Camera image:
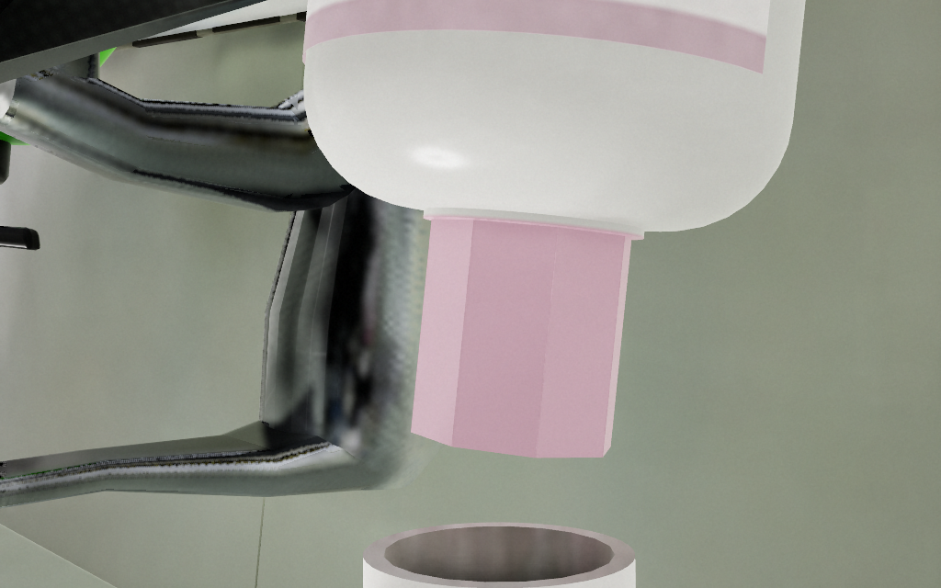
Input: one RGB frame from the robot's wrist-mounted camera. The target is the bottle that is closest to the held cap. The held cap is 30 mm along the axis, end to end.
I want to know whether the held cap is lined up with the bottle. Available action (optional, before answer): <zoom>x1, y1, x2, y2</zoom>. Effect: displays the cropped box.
<zoom>310, 138, 760, 588</zoom>
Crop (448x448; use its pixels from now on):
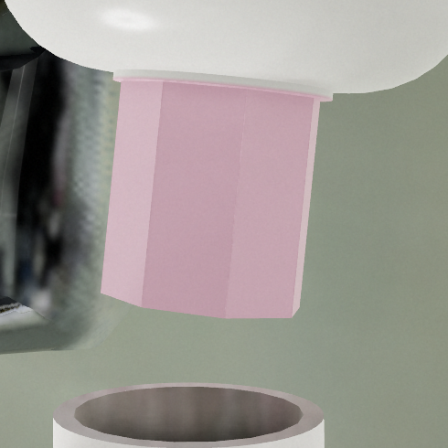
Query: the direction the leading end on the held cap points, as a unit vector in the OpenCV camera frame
[0.00, -1.00, -0.01]
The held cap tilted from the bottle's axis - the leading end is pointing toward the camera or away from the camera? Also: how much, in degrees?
0°
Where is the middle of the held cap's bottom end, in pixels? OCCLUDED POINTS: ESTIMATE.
[188, 411]
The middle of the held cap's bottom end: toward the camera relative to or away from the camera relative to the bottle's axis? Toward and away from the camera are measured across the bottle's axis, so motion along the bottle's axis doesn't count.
Toward
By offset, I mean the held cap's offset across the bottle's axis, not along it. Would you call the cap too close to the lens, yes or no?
Yes
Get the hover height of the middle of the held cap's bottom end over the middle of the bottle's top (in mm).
9.2 mm
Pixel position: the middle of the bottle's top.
[202, 300]
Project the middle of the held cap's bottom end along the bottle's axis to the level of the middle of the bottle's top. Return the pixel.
[198, 307]
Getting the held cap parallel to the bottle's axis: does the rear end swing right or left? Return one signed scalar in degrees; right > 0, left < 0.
-6
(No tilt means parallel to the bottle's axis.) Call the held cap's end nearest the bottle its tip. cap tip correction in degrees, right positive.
6
